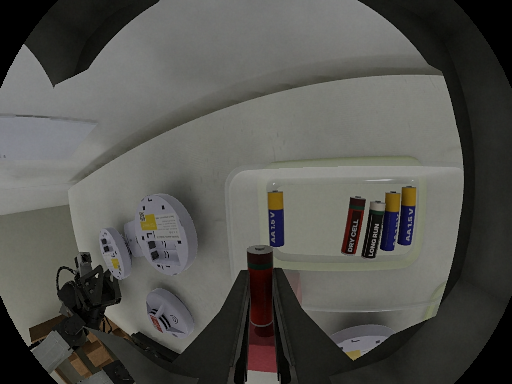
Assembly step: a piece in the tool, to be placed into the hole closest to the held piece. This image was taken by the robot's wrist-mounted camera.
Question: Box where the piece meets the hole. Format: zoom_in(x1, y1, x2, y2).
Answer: zoom_in(200, 240, 340, 380)
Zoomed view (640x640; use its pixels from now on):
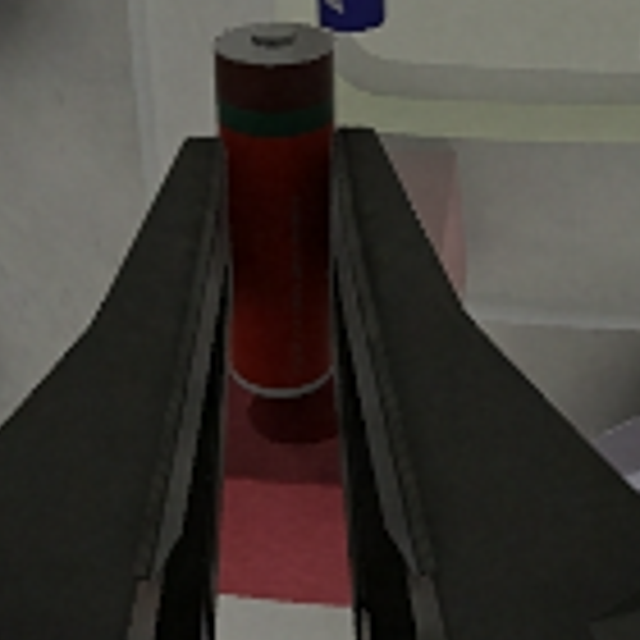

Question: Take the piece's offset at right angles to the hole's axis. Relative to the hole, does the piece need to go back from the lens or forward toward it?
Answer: Back from the lens, 3 mm.

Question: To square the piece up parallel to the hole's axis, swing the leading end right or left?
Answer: right

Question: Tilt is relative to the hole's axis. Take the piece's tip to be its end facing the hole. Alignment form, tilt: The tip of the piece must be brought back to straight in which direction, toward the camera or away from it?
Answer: The tip must be brought back 2° toward the camera.

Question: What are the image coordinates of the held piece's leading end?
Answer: (281, 364)

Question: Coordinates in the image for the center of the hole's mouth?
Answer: (306, 406)

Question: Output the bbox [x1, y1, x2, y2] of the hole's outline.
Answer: [248, 370, 364, 445]

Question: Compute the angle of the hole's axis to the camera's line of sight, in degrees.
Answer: 47 deg

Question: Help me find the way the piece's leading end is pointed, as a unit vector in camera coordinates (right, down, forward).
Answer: [0.03, 1.00, 0.06]

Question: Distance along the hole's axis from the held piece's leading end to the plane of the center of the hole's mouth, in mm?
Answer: 12 mm

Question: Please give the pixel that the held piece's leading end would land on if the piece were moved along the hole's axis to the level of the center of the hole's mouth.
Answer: (294, 422)
